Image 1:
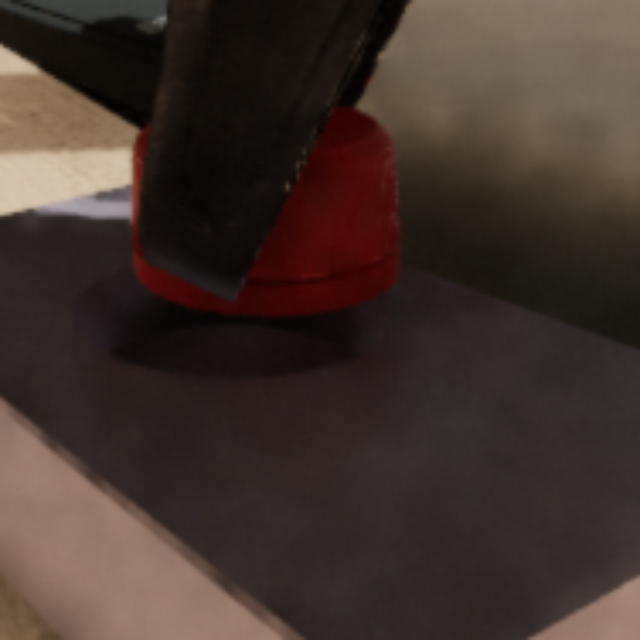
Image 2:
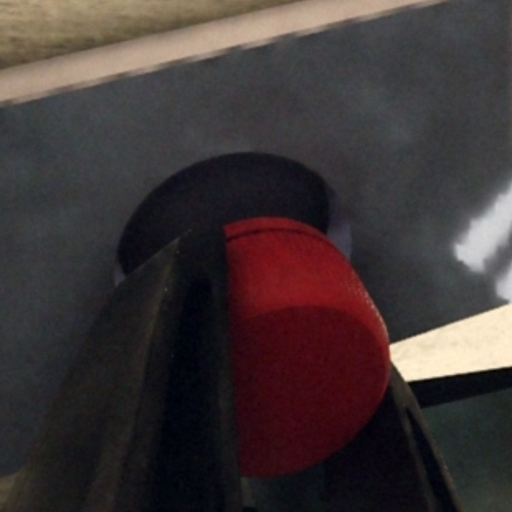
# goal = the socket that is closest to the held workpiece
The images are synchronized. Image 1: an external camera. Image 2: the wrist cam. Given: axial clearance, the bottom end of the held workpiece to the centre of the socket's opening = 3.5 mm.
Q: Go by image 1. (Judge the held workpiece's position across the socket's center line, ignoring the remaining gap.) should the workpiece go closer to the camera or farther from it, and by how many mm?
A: closer to the camera, 4.4 mm
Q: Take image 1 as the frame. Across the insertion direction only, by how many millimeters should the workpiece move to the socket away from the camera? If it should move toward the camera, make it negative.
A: -4.4 mm
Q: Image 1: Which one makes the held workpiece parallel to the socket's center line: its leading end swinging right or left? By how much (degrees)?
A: 0.2 deg left
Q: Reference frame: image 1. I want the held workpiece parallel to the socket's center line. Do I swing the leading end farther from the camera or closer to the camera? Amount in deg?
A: 0.1 deg farther
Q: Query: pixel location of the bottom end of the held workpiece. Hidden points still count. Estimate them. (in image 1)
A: [264, 264]
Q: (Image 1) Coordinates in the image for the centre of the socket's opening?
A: [228, 307]
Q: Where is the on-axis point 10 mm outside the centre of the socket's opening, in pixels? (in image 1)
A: [226, 224]
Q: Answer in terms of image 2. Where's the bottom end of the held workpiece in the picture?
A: [255, 308]
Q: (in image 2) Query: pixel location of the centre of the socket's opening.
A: [238, 263]
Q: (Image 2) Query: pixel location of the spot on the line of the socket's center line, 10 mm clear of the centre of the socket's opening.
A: [253, 304]
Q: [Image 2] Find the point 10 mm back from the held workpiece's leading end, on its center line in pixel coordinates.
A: [272, 355]
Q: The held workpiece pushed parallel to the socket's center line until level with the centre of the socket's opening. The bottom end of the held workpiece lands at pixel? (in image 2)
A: [250, 294]
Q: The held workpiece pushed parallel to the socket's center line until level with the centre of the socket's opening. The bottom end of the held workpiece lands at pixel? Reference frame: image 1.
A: [264, 292]
